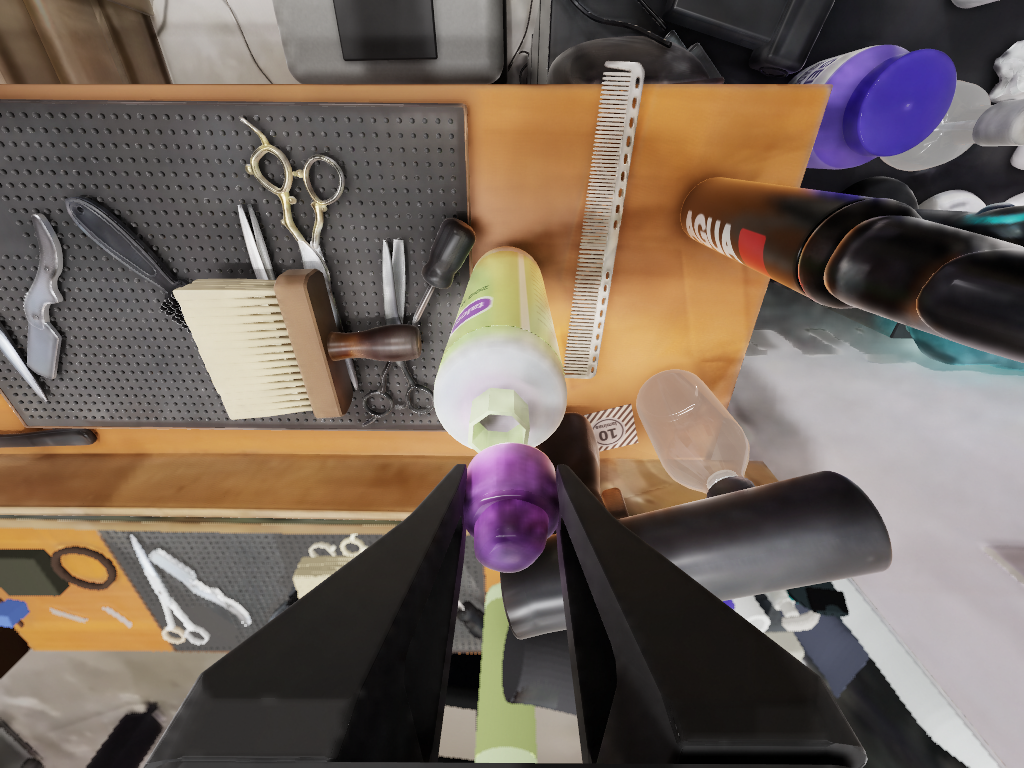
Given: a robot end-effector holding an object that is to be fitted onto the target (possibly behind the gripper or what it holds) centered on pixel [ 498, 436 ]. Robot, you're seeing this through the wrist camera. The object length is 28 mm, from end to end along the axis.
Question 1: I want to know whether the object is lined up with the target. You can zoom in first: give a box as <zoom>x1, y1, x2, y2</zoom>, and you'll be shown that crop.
<zoom>400, 370, 600, 570</zoom>
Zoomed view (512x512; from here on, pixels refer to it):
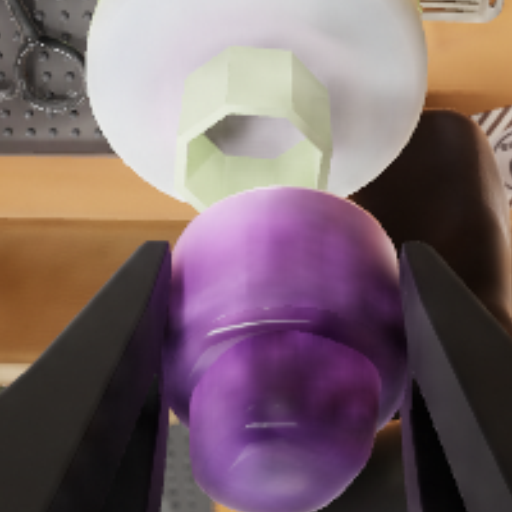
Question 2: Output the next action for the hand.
Tilt the object's tail end 3° toward the viewer, pivoting on its leading end. Shift the object 4.5 mm to the left and 1.5 mm toward the viewer. Then push it straight on.
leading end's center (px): (283, 266)
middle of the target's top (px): (252, 170)
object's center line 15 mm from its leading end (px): (285, 367)
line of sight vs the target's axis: 38°
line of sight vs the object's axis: 46°
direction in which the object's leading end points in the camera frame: [-0.01, -0.55, 0.83]
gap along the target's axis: 16.7 mm
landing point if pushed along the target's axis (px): (284, 180)
